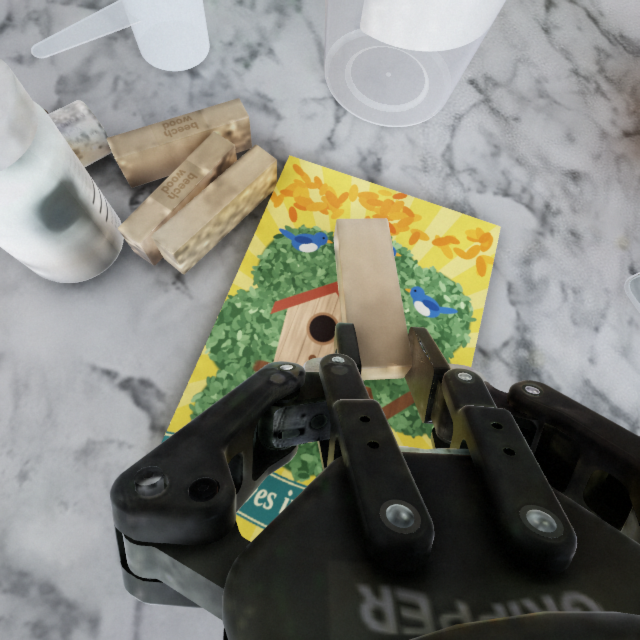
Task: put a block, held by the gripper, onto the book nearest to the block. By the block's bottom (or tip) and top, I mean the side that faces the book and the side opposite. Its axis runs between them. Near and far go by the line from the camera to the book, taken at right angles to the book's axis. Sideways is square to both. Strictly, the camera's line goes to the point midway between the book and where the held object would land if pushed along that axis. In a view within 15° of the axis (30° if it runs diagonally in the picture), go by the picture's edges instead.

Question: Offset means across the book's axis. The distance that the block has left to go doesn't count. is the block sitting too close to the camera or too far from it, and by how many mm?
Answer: too far from the camera, 15.2 mm
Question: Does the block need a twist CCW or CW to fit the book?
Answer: It needs a 21° twist CW.
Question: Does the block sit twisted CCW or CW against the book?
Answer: It sits twisted 21° CCW.
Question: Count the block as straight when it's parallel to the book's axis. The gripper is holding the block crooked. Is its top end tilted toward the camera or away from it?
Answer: away
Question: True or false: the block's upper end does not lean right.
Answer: true
